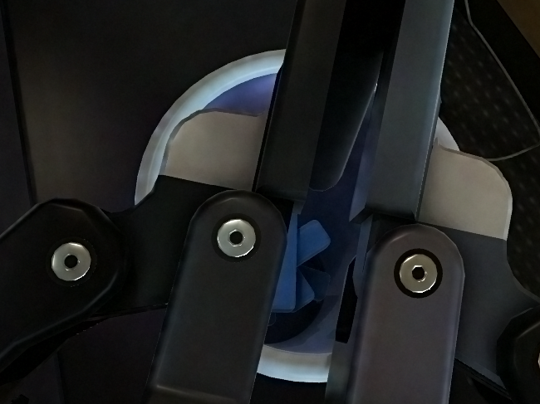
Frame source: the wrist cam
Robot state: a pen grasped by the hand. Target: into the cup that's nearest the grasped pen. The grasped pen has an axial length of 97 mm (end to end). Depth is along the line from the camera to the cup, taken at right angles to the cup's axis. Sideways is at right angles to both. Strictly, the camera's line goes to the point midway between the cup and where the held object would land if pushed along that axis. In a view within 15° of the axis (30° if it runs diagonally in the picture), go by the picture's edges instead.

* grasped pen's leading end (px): (318, 174)
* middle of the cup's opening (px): (314, 198)
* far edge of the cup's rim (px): (381, 81)
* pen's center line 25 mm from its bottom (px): (330, 133)
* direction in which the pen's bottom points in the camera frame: [-0.10, 0.38, 0.92]
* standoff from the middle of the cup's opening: 6.8 mm
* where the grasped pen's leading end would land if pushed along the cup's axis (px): (313, 183)
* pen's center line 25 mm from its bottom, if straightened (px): (340, 135)
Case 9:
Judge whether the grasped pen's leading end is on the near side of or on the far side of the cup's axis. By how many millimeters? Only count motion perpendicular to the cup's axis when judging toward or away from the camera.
3.4 mm to the far side
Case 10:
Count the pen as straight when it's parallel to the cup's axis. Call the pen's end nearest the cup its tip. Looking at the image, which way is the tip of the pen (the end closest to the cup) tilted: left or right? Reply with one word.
right
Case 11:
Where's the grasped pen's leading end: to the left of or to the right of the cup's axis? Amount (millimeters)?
2.1 mm left
